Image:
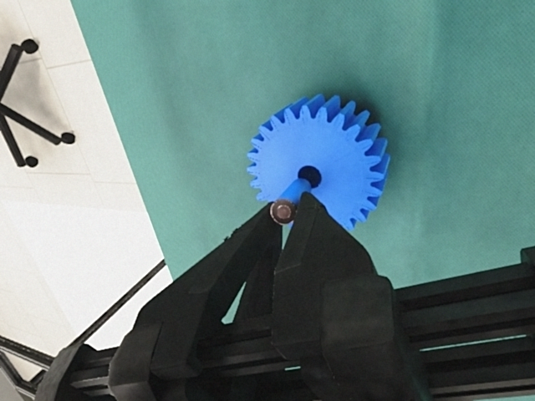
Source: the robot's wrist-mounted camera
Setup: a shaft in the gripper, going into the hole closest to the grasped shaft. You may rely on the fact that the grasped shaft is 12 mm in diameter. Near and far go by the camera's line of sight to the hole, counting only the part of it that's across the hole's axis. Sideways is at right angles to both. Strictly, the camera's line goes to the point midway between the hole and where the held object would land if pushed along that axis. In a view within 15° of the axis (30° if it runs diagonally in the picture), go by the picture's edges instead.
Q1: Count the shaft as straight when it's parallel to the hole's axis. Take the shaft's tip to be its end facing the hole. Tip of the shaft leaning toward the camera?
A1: No

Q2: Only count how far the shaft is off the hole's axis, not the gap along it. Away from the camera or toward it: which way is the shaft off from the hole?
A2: away

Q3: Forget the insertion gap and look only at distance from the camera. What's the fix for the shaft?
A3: Move it toward the camera.
